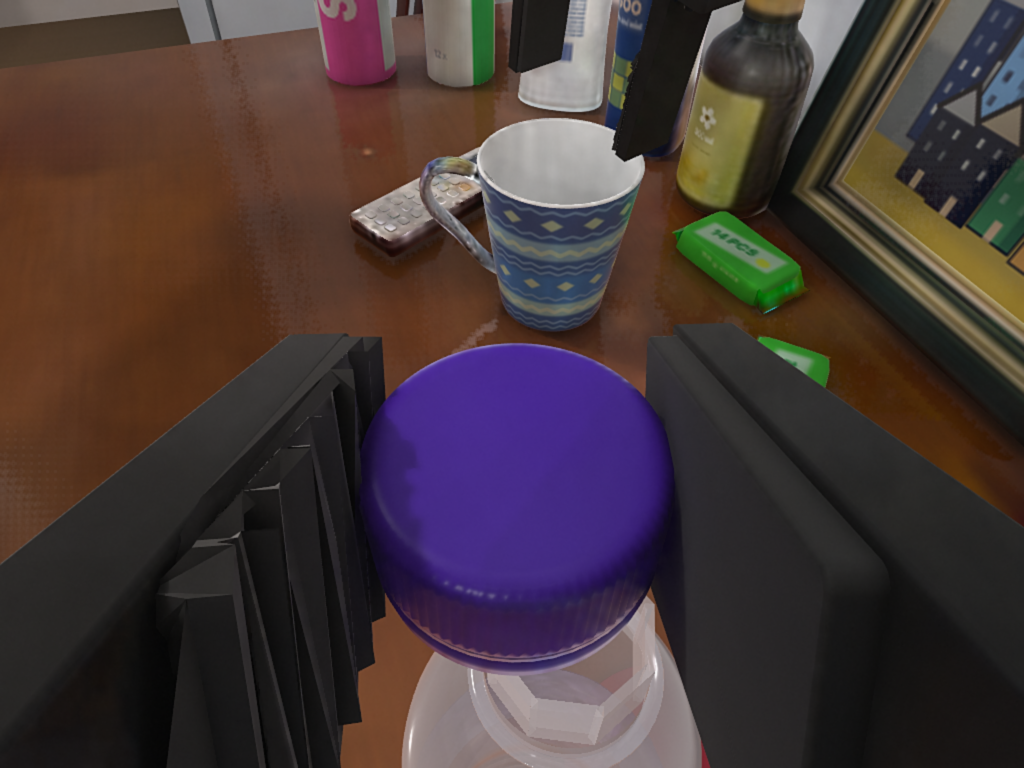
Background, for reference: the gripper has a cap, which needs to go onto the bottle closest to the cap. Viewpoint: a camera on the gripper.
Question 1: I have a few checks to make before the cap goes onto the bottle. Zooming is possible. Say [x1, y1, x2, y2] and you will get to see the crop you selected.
[190, 188, 770, 768]
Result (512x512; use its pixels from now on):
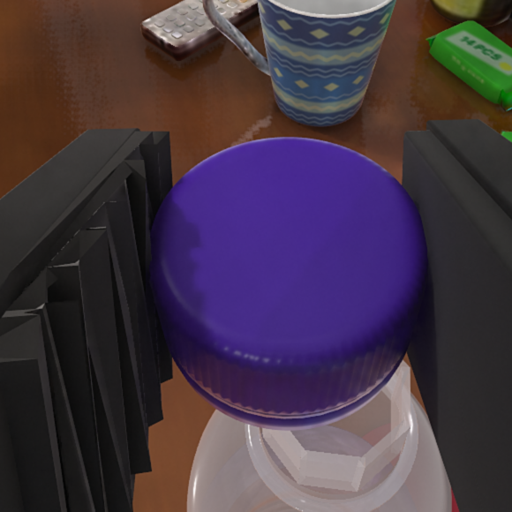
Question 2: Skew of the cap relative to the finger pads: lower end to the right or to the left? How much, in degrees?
Left, 1 degree
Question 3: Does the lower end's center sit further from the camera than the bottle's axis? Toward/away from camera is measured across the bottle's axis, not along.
No
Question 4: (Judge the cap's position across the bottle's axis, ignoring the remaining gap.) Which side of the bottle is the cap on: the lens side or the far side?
the lens side
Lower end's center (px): (287, 309)
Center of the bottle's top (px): (337, 387)
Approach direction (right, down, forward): [-0.01, 0.67, 0.75]
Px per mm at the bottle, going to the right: 6.3
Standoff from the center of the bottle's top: 28.1 mm
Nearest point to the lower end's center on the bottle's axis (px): (355, 294)
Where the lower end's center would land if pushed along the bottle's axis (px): (284, 400)
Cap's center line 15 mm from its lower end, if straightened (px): (290, 238)
